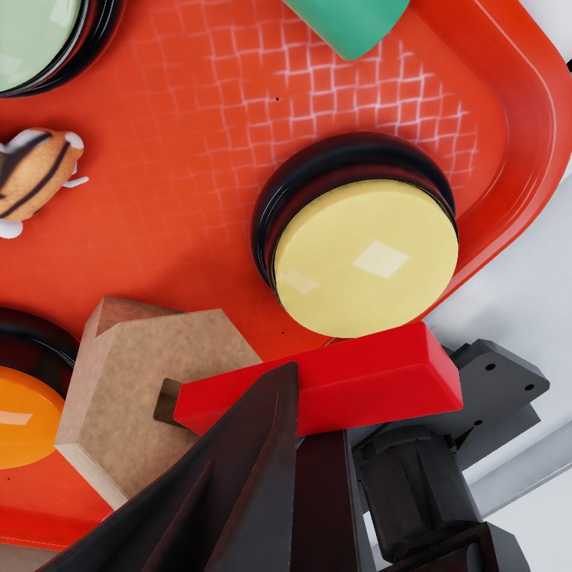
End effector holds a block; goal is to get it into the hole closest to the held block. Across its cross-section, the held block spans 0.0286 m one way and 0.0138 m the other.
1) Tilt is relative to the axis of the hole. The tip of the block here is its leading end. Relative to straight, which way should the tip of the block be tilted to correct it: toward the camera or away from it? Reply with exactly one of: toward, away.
away

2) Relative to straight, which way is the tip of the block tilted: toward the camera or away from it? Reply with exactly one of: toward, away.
toward

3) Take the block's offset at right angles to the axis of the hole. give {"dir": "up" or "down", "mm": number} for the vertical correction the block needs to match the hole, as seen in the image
{"dir": "up", "mm": 3.4}

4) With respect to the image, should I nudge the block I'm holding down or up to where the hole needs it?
up

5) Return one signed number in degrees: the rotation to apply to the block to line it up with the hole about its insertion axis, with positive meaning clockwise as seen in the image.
-6

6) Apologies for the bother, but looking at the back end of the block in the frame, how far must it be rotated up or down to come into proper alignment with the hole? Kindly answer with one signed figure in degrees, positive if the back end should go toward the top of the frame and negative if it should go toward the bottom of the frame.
-2°

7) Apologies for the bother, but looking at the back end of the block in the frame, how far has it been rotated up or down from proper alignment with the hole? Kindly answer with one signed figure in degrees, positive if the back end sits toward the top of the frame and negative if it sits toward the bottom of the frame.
+2°

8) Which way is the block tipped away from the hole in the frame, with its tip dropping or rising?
dropping

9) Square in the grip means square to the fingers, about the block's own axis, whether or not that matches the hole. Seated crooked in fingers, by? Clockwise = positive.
-10°
